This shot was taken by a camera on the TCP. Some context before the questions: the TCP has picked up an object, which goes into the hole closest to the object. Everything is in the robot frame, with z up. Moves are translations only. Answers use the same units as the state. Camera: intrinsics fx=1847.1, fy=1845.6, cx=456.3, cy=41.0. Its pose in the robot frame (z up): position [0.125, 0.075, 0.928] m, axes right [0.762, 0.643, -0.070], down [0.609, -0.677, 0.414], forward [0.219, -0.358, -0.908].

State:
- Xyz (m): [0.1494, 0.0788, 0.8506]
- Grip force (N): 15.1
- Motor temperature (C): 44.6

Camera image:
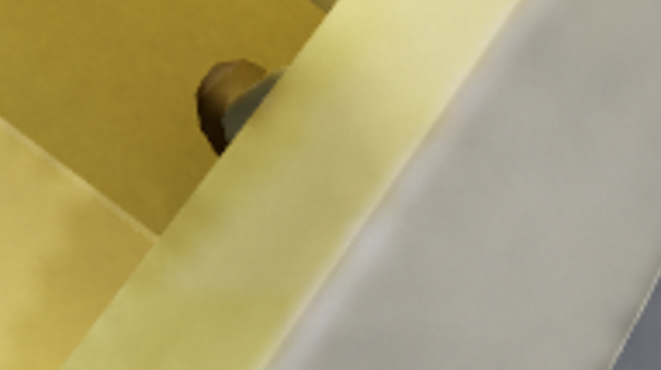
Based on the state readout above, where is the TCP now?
[0.1494, 0.0788, 0.8506]
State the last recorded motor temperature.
44.6 C
